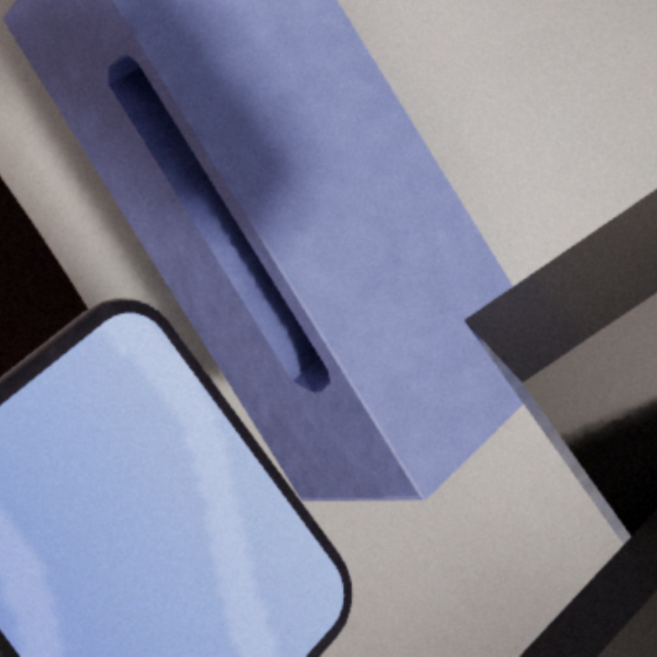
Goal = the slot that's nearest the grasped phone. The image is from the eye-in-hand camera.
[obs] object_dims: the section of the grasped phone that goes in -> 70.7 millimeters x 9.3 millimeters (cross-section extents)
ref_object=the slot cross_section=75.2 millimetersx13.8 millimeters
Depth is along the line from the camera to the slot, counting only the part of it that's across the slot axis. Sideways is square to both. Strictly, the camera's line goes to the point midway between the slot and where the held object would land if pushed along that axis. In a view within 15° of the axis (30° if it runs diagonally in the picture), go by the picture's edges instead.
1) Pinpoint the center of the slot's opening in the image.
[217, 226]
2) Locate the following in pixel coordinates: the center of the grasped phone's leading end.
[250, 438]
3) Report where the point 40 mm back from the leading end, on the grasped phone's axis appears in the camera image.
[76, 600]
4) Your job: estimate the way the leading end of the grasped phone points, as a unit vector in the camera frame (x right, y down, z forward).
[0.71, -0.53, 0.46]
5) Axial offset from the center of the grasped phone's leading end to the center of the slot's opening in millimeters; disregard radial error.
23 mm
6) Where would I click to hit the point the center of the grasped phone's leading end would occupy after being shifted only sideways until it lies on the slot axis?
[127, 287]
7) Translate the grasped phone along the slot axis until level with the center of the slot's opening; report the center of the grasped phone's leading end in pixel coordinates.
[337, 366]
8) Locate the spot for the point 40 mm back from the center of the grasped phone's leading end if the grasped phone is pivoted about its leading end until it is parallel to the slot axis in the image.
[70, 586]
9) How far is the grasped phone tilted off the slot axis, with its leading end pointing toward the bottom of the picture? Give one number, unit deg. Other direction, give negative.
-4
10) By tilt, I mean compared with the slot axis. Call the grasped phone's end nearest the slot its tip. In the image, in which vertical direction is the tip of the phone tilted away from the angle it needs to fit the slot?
Up
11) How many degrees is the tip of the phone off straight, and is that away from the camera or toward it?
4°, toward the camera
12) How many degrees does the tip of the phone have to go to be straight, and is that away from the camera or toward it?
4°, away from the camera
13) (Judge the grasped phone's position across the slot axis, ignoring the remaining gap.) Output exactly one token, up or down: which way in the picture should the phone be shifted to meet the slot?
up
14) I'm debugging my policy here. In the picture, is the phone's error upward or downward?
Downward
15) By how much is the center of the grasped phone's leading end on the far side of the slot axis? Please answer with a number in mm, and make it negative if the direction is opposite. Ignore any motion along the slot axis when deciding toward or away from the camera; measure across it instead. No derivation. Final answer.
-5
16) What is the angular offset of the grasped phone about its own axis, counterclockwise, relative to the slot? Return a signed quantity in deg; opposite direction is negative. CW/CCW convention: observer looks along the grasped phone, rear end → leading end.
1
